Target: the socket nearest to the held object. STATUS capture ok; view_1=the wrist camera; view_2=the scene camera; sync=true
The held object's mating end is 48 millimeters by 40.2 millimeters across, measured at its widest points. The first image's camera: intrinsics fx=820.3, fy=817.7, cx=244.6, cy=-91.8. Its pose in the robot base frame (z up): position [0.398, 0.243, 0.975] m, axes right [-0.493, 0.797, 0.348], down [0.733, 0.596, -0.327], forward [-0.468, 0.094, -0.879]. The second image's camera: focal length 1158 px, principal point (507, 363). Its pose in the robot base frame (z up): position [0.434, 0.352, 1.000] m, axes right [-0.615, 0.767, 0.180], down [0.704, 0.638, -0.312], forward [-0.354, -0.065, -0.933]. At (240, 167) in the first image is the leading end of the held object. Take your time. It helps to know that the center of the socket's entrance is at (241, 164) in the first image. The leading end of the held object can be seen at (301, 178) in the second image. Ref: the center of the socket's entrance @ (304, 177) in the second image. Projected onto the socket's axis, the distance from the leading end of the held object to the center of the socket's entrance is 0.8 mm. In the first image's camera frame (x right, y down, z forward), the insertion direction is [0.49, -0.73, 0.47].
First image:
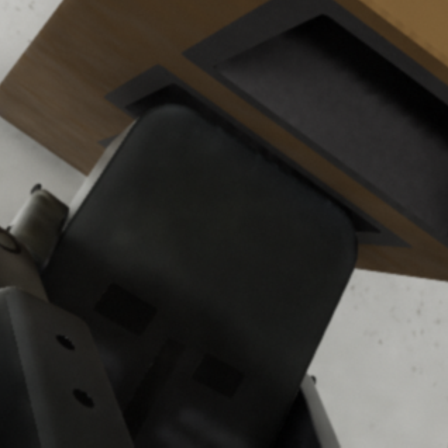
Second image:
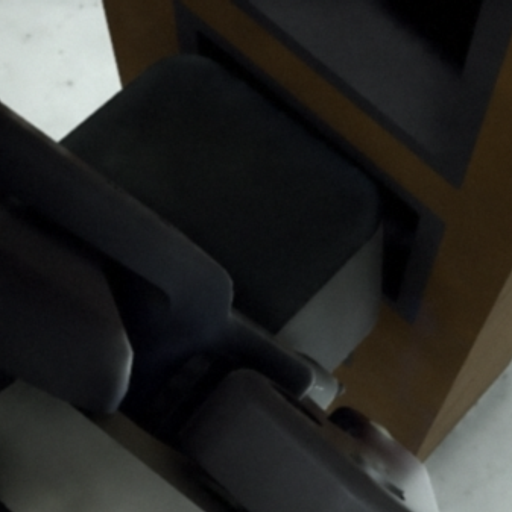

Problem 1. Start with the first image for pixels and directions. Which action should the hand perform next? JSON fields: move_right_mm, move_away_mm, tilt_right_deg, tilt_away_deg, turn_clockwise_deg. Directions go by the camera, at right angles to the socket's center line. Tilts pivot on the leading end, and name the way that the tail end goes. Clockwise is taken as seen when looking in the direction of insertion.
{"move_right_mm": 0.0, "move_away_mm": 0.4, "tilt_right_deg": 0, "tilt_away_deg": 0, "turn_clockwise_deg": 5}
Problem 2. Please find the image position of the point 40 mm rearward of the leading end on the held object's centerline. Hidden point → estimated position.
(130, 360)
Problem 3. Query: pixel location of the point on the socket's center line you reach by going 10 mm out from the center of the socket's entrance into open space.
(216, 208)
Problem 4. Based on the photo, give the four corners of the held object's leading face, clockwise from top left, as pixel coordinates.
(142, 125), (180, 95), (360, 218), (287, 225)
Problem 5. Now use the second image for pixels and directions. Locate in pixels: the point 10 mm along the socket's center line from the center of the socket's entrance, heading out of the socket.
(266, 213)
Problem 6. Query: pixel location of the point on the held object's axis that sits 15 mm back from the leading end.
(242, 233)
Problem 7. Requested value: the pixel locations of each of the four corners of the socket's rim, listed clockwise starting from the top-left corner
(195, 27), (421, 215), (396, 303), (208, 146)
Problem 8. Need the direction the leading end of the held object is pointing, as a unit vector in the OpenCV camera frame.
[0.62, -0.70, 0.36]
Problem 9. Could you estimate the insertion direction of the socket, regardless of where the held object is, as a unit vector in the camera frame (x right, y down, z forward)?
[0.62, -0.70, 0.35]
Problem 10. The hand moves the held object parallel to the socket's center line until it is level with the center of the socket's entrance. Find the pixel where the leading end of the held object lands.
(304, 175)
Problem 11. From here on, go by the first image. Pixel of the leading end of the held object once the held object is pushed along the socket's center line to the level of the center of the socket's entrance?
(241, 163)
